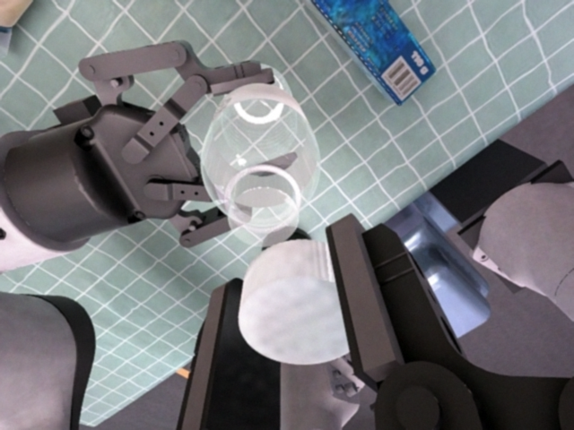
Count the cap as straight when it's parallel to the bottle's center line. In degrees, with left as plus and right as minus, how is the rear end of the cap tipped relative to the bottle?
+5°
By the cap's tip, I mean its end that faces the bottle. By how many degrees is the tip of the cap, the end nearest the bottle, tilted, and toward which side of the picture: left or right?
5° to the right
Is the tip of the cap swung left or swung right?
It's swung right.
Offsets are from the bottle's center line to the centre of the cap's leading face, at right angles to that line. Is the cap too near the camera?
Yes
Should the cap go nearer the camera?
No
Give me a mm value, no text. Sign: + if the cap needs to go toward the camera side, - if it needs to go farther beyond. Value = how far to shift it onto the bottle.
-3
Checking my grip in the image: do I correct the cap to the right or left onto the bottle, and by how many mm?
Left, 10 mm
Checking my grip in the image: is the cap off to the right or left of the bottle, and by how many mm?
Right, 10 mm
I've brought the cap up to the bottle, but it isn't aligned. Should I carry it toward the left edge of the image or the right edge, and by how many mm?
The left edge, 10 mm
